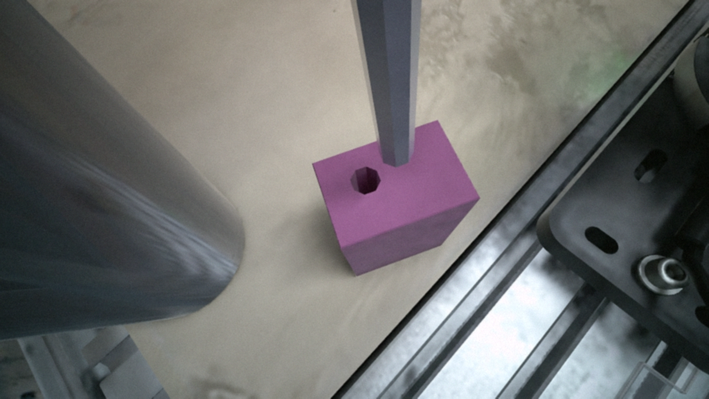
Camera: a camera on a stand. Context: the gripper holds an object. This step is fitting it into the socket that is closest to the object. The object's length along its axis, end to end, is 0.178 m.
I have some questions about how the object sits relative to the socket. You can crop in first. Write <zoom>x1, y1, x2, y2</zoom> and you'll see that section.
<zoom>270, 10, 490, 230</zoom>
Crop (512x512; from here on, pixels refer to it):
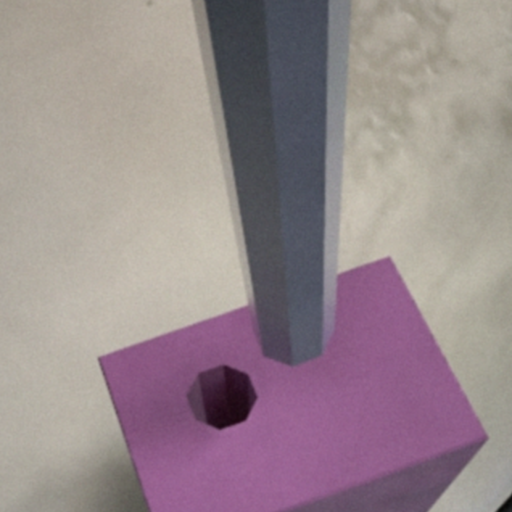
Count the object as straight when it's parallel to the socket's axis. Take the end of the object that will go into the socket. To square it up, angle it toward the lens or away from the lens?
Toward the lens
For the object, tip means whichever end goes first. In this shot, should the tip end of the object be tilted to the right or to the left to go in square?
It should be tilted to the left.
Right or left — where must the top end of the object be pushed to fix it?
It must be pushed to the right.
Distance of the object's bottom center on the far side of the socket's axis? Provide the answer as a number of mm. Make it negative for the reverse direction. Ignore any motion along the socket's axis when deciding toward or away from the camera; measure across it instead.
-2.6
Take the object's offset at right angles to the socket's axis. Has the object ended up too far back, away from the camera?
No
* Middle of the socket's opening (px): [221, 396]
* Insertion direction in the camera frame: [0.08, 0.35, 0.93]
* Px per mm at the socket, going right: 8.6
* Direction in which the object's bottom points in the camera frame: [0.16, 0.30, 0.94]
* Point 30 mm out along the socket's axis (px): [203, 238]
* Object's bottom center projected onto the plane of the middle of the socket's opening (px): [285, 415]
